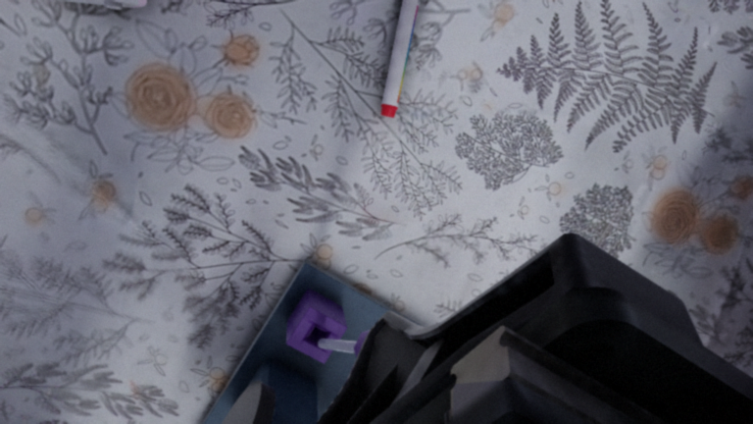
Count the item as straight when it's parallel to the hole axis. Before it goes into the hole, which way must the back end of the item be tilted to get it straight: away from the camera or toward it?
The back end must be tilted 20.5° away from the camera.
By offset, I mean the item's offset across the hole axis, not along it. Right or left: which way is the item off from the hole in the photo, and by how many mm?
Right, 2.0 mm
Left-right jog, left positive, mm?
2.0 mm
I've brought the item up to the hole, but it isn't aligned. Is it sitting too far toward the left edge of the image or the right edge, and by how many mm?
The right edge, 2.0 mm
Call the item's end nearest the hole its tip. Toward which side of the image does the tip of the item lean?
Left
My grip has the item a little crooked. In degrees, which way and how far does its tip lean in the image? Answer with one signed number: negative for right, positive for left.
13.8°
